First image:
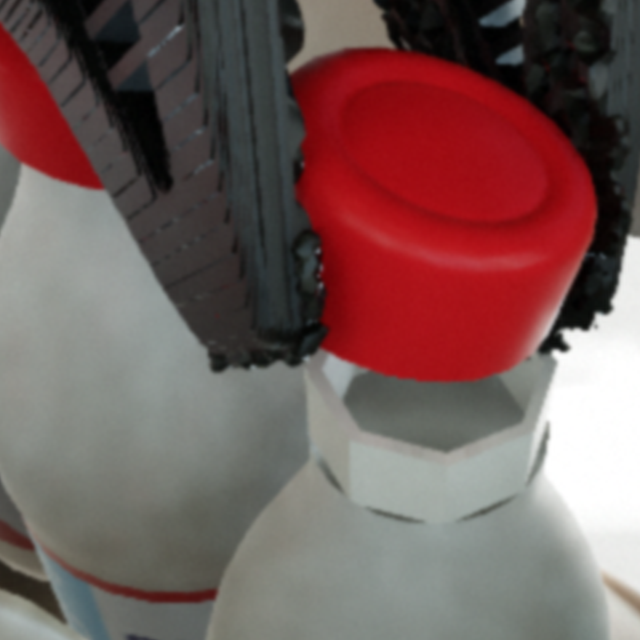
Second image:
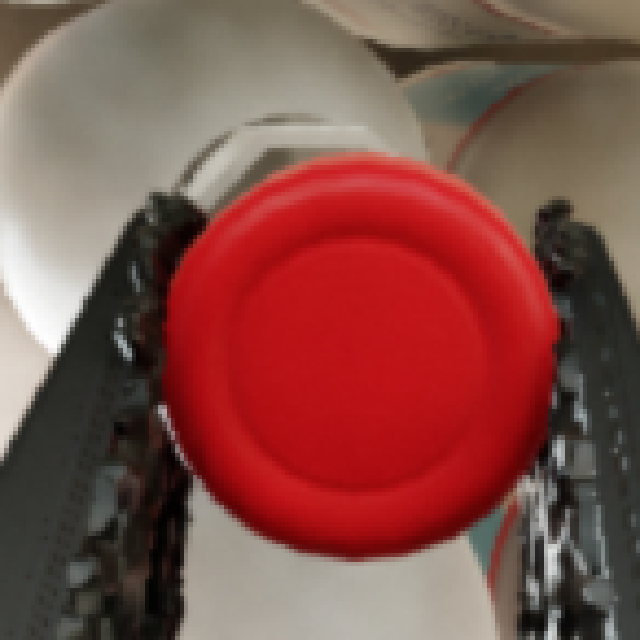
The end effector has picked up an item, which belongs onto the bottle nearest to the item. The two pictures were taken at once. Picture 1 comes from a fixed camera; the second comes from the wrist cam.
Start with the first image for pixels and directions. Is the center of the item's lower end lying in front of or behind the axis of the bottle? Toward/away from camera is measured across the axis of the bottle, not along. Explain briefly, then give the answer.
The first image: leading end at (403, 263), bottle at (436, 365)
The second image: leading end at (362, 339), bottle at (318, 263)
Let g be the gap along the axis, d the offset away from the first image's camera, and s the offset to the right in the first image
s ≈ -3.5 mm
In the first image it looks 9.4 mm out along the axis: 0.62 g + 0.79 d + 0.02 s = 9.4
In the second image it looks 3.3 mm across the axis (down is positive): 1.0 d + 0.05 s = 3.3
Solving: g = 10.8 mm, d = 3.5 mm
Answer: behind

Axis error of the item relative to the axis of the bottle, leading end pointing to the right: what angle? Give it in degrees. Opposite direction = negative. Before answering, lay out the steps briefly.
Leading end at (403, 263)
10 mm back along its center line: (433, 184)
If it were straight, that would be at (405, 186)
The difference has a component of 28.2 px to the right
At about 11.98 px/mm, that's 28.2 / 11.98 = 2.4 mm
Its tail end leans asin(2.4 / 10) = 14° that way, so its leading end points to the left
Answer: -14

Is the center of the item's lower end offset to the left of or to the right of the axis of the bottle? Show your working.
Leading end at (403, 263), bottle at (436, 365)
Gap along the axis ≈ 10.8 mm
Pushed straight on, it lands at (401, 336)
Its miss has a component of 36.3 px to the left
Scale that way ≈ 10.5 px/mm
Offset = 36.3 / 10.5 = 3.5 mm
Answer: left

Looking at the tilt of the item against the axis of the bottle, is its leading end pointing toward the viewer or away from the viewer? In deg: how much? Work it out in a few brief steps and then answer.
If it were straight, the item would be seen about 43° from end-on
It's seen about 49° from end-on
Its tail end leans 49 - 43 = 6° away from the viewer, so its leading end points toward the viewer
Answer: toward, 6°
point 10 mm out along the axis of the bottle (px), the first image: (440, 300)
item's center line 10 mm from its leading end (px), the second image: (359, 358)
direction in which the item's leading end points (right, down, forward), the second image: [0.00, -0.09, 1.00]
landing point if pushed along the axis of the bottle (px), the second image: (333, 318)
